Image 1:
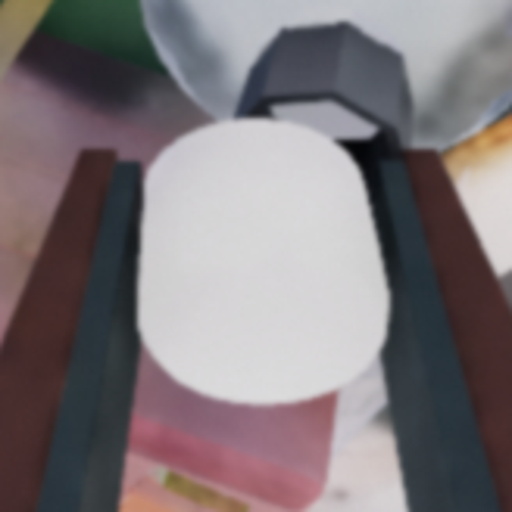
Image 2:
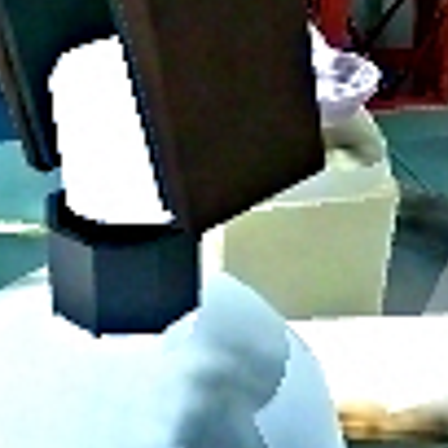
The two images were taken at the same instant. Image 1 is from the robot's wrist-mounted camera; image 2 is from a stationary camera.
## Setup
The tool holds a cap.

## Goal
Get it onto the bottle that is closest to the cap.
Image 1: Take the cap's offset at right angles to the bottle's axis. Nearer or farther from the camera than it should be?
farther
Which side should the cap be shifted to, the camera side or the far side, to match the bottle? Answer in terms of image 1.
The camera side, 4.0 mm.
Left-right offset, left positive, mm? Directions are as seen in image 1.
6.5 mm
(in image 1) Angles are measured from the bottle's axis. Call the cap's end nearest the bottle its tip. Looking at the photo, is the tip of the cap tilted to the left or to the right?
To the left.
